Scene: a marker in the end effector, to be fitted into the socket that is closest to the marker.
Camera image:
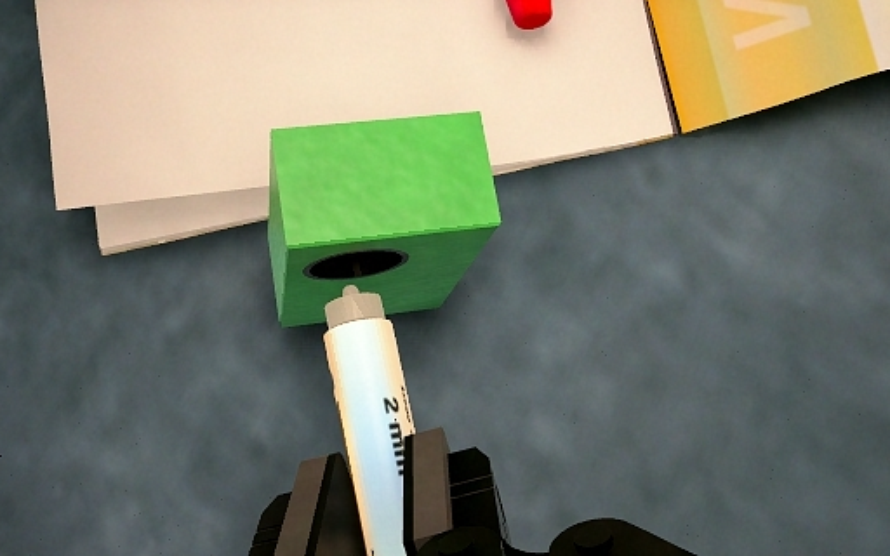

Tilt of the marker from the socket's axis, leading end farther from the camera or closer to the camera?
farther
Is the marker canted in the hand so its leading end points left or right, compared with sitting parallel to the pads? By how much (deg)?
0°
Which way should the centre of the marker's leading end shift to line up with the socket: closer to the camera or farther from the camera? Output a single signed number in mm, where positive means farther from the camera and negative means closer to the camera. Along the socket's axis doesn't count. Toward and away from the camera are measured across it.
-0.3
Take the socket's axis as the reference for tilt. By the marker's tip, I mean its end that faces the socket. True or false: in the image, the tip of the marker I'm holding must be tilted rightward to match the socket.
True
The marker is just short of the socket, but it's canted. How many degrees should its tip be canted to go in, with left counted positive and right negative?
-3°
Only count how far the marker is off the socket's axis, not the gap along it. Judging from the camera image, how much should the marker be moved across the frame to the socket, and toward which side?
1.9 mm toward the right
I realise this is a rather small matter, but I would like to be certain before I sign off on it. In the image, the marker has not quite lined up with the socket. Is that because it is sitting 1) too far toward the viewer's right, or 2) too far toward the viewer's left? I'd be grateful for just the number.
2
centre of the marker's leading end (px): (349, 285)
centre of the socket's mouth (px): (356, 265)
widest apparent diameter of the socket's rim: 94 px
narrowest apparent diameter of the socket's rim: 24 px
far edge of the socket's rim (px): (357, 276)
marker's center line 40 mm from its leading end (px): (390, 492)
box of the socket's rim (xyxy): [309, 250, 402, 278]
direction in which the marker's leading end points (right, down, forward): [-0.21, -0.93, 0.29]
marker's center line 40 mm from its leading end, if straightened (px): (380, 494)
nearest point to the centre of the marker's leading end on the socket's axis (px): (359, 283)
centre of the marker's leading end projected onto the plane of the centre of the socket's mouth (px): (346, 267)
